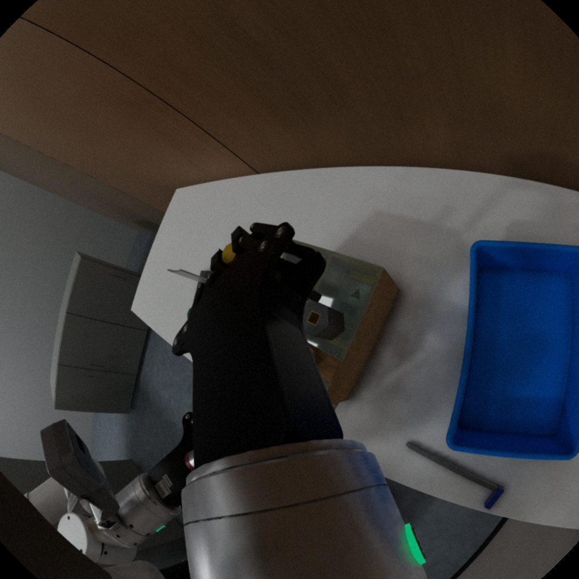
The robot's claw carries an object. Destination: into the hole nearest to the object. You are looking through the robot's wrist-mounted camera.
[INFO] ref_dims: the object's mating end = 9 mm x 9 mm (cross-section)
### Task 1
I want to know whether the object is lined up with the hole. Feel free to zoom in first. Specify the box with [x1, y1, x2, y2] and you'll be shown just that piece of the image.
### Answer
[280, 260, 380, 360]
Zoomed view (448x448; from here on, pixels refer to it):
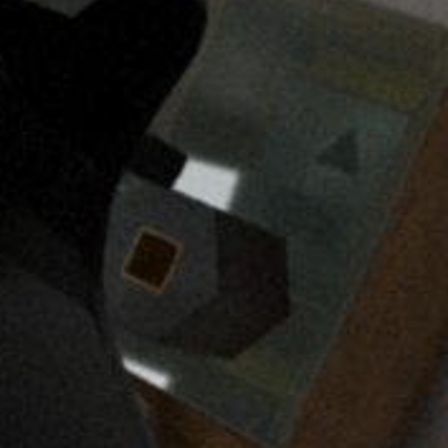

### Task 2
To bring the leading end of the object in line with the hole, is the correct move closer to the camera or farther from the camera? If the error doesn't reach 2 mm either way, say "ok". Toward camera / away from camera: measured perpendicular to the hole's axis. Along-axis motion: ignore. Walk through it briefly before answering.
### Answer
Leading end at (169, 167), hole at (151, 259)
Gap along the axis ≈ 8.6 mm
Pushed straight in, it lands at (187, 175)
Its miss has a component of 1.0 px closer to the camera
Scale that way ≈ 3.76 px/mm
Offset = 1.0 / 3.76 = 0.3 mm
Answer: ok

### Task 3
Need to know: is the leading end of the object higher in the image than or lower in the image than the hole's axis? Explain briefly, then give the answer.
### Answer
Leading end at (169, 167), hole at (151, 259)
Gap along the axis ≈ 8.6 mm
Pushed straight in, it lands at (187, 175)
Its miss has a component of 91.3 px up in the image
Scale that way ≈ 4.38 px/mm
Offset = 91.3 / 4.38 = 20.8 mm
Answer: Higher

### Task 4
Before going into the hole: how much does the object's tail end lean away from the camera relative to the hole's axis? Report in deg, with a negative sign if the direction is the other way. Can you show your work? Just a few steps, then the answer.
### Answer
If it were straight, the object would be seen about 32° from end-on
It's seen about 32° from end-on
Its tail end leans 32 - 32 = 0°
Answer: 0

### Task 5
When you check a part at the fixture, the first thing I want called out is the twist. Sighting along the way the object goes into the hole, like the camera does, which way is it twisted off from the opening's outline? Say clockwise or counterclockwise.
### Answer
clockwise

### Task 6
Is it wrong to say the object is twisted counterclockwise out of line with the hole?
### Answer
Yes

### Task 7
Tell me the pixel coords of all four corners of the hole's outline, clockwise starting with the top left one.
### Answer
(142, 229), (180, 246), (160, 291), (123, 272)

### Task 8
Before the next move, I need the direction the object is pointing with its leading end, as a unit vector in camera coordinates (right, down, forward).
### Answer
[0.55, 0.26, 0.79]

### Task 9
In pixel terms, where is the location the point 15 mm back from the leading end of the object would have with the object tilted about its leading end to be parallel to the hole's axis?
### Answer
(136, 151)

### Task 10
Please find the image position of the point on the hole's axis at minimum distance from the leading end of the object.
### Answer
(132, 253)

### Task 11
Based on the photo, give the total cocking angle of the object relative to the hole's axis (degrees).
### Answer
1°
